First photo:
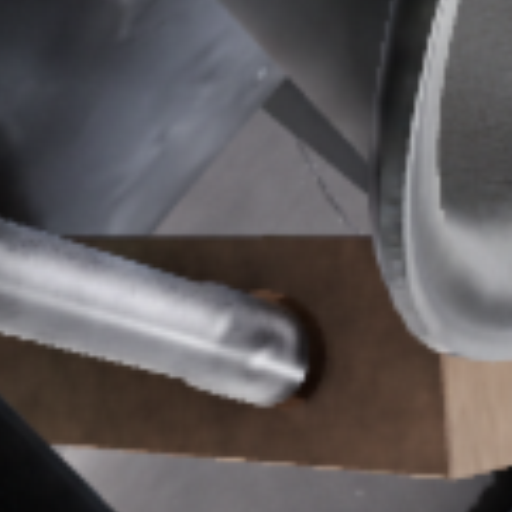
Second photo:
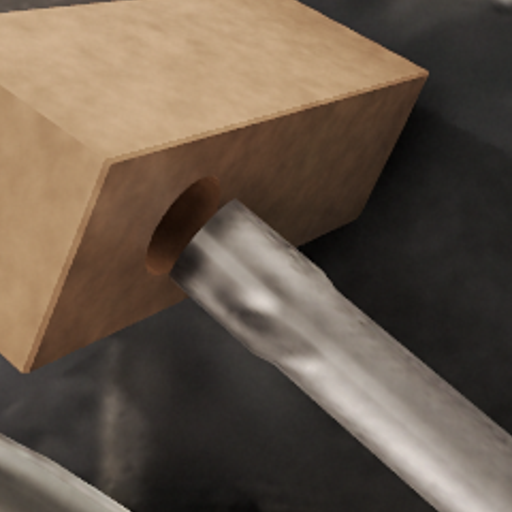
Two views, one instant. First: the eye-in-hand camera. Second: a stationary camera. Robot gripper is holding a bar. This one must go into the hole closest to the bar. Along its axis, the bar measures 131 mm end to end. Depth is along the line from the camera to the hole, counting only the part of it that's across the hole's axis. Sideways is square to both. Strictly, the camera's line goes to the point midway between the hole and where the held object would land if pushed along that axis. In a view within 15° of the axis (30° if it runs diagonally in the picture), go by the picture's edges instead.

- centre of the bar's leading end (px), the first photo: (265,350)
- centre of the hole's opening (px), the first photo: (272,346)
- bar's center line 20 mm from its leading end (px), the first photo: (175,322)
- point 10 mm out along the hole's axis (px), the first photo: (238,348)
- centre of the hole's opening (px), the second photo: (185,227)
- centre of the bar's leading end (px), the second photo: (203,239)
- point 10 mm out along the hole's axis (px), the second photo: (249,273)
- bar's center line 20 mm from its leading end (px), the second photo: (334,353)
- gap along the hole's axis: 3.0 mm
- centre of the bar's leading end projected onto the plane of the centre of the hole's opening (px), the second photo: (184,226)
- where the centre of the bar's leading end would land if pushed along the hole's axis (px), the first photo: (275,349)
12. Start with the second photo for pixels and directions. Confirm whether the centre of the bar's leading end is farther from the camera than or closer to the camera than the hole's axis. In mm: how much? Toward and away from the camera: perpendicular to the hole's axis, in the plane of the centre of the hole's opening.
0.5 mm closer
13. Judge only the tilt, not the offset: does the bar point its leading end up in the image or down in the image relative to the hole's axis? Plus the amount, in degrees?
5° up
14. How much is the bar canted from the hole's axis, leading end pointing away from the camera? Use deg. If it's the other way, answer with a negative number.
-12
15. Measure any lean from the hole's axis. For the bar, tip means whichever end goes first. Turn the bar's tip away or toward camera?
away
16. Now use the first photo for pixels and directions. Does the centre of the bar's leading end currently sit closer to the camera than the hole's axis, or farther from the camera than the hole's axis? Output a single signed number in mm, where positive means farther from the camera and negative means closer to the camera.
-0.4
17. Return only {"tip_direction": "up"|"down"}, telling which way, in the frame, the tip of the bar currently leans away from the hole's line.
{"tip_direction": "down"}
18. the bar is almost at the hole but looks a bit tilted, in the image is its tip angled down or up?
its tip is angled down.
